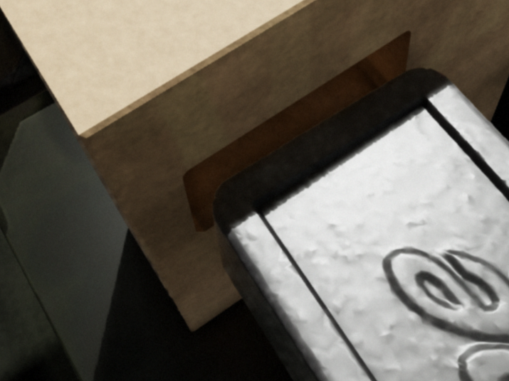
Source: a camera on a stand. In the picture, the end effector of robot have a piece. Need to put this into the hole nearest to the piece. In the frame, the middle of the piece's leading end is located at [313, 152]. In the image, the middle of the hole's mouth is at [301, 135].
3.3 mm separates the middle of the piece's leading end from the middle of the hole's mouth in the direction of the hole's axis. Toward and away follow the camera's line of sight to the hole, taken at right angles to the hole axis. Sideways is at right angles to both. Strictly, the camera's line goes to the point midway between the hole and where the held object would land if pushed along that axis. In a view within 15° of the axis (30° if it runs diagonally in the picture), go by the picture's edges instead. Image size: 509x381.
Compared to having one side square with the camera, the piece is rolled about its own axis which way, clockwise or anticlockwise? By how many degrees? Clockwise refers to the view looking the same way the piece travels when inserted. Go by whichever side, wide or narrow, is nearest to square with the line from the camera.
clockwise, 15°

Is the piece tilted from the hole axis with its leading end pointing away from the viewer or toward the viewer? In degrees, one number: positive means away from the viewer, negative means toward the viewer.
+1

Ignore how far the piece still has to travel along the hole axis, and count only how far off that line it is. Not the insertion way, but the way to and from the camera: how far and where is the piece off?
2.4 mm too far from the camera

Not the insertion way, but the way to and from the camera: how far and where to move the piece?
2.4 mm closer to the camera

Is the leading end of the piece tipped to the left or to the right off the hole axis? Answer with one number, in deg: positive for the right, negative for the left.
+1
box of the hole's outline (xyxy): [176, 26, 414, 235]
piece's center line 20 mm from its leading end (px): [377, 234]
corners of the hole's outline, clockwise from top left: [176, 177], [414, 26], [400, 102], [198, 235]
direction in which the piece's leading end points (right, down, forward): [-0.52, -0.68, 0.52]
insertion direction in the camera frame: [-0.54, -0.67, 0.51]
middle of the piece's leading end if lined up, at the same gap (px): [311, 147]
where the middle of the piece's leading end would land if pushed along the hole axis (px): [303, 139]
